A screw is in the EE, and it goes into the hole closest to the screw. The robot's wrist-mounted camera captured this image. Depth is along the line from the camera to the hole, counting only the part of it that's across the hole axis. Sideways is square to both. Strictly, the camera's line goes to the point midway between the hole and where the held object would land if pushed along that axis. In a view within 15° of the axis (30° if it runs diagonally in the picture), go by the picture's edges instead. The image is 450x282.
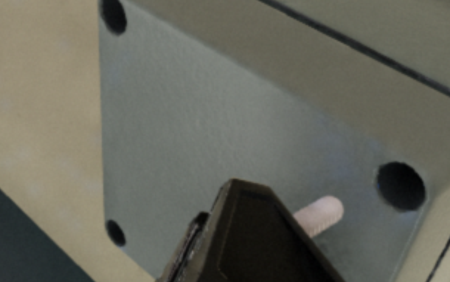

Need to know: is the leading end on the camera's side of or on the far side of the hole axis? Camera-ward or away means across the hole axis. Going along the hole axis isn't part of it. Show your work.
Leading end at (334, 206), hole at (398, 187)
Gap along the axis ≈ 9.2 mm
Pushed straight in, it lands at (368, 181)
Its miss has a component of 18.9 px away from the camera
Scale that way ≈ 5.06 px/mm
Offset = 18.9 / 5.06 = 3.7 mm
=> Far side
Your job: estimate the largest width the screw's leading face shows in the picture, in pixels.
29
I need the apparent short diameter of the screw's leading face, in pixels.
20
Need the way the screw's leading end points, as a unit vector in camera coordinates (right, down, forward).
[0.74, -0.38, 0.55]
